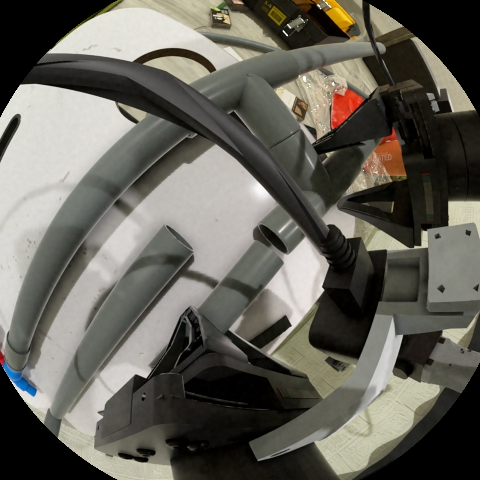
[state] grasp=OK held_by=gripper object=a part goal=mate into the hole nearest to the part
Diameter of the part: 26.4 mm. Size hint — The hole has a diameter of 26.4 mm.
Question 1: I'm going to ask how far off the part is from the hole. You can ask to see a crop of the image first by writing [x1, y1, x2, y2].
[190, 190, 340, 340]
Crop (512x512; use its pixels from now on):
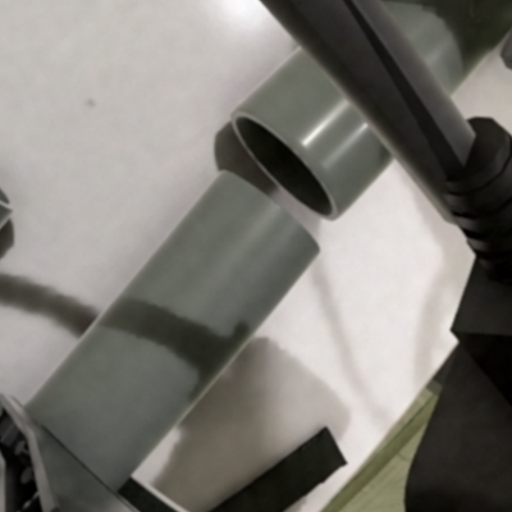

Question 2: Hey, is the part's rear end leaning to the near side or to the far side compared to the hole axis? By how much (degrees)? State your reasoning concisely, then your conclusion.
Leading end at (270, 211)
50 mm back along its center line: (113, 398)
If it were straight, that would be at (91, 379)
The difference has a component of 1.5 px to the far side
At about 1.0 px/mm, that's 1.5 / 1.0 = 1.5 mm
Its rear end leans asin(1.5 / 50) = 2° that way, so its leading end points to the near side
Answer: far side, 2°

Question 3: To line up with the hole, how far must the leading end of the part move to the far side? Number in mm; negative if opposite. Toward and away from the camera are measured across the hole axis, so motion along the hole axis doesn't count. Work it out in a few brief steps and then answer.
Leading end at (270, 211), hole at (283, 166)
Gap along the axis ≈ 9.1 mm
Pushed straight in, it lands at (301, 181)
Its miss has a component of 2.2 px to the near side
Scale that way ≈ 1.17 px/mm
Offset = 2.2 / 1.17 = 1.9 mm
Answer: +1.9

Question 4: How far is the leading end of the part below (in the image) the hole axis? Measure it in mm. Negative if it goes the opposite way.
+4.8

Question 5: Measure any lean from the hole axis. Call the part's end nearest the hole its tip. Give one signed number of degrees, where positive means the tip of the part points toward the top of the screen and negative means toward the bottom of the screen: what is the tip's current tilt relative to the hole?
7

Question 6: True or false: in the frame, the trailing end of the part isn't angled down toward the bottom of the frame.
False
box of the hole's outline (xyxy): [237, 116, 332, 214]
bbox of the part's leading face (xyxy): [220, 170, 321, 251]
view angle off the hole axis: 76°
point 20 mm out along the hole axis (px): (215, 232)
